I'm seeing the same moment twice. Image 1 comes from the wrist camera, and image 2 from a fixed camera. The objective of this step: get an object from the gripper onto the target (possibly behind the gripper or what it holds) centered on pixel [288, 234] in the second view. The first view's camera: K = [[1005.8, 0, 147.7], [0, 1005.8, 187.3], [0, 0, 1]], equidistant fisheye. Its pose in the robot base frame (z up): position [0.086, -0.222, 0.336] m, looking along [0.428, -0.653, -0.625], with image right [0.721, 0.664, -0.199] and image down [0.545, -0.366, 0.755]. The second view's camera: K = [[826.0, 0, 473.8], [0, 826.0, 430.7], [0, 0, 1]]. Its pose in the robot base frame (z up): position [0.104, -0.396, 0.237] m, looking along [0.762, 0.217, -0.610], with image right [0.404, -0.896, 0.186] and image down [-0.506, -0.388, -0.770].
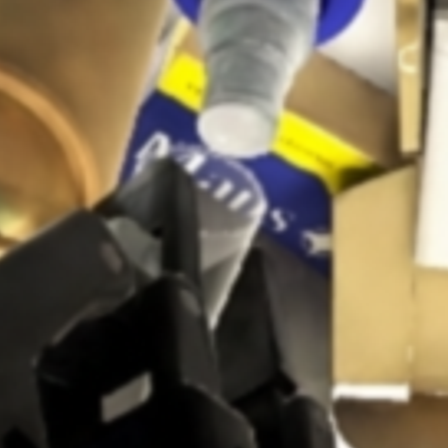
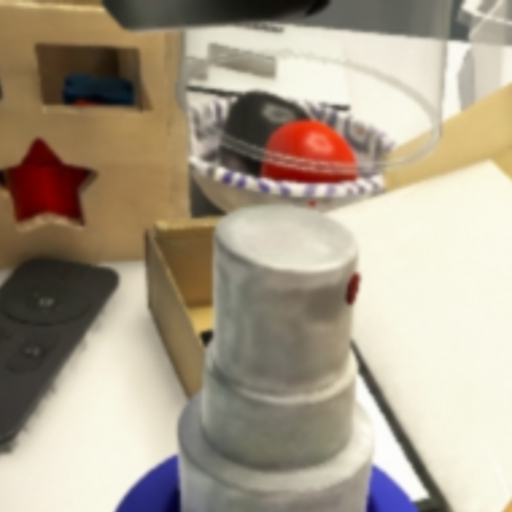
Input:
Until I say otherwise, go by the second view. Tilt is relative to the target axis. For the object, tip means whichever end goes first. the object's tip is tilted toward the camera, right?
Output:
no
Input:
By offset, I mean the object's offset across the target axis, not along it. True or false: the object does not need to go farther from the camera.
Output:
False
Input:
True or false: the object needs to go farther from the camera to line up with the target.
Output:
True
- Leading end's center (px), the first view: [199, 191]
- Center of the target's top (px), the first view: [237, 131]
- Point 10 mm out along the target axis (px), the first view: [230, 166]
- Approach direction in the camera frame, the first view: [0.20, -0.75, 0.63]
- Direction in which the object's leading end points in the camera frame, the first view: [0.29, -0.73, 0.61]
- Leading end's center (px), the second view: [313, 110]
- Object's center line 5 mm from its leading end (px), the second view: [317, 62]
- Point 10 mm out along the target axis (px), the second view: [292, 154]
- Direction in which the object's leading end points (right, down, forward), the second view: [-0.21, 0.71, 0.67]
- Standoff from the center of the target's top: 17.1 mm
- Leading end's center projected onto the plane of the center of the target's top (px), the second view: [303, 255]
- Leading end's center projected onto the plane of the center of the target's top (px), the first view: [212, 130]
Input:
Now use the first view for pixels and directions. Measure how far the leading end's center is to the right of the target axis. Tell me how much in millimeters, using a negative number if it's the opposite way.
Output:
-5.2
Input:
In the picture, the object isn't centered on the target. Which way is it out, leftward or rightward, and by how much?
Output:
Leftward, 5.2 mm
